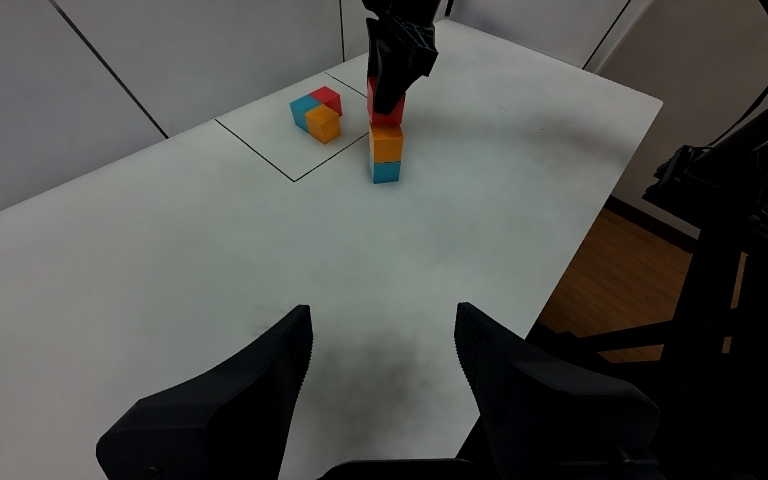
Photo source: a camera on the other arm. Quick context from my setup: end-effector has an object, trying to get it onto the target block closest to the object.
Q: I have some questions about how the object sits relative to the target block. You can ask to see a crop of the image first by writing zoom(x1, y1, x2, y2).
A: zoom(340, 70, 440, 170)
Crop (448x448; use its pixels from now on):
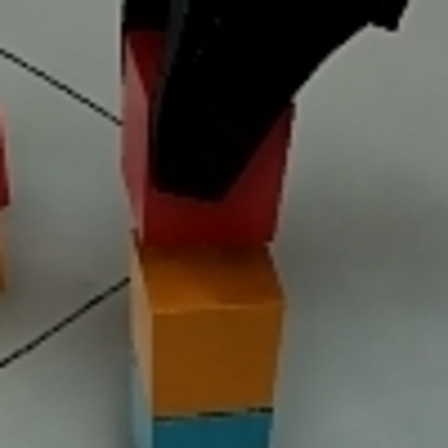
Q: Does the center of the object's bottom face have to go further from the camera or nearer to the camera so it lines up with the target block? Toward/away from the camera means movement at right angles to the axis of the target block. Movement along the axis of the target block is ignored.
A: nearer
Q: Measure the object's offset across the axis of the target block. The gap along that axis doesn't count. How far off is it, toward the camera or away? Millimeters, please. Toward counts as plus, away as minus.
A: -21.9 mm
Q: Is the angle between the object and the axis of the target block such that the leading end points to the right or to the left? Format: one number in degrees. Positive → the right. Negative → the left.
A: -2
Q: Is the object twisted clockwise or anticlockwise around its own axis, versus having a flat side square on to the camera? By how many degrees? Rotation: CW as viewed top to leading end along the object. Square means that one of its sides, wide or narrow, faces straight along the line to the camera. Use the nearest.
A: anticlockwise, 14 deg
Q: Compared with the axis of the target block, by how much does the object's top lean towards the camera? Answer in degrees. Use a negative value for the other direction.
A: -2
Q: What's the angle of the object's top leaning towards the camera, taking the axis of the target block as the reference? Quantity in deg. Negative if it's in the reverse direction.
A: -2
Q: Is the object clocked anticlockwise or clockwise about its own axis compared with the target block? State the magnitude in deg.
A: anticlockwise, 1 deg
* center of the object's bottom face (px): (196, 206)
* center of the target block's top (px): (206, 262)
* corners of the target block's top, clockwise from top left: (129, 226), (258, 216), (287, 301), (150, 312)
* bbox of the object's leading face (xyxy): [120, 167, 274, 248]
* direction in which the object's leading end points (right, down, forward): [-0.09, 0.52, 0.85]
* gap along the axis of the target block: 3.6 mm
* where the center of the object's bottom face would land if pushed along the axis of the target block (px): (195, 217)
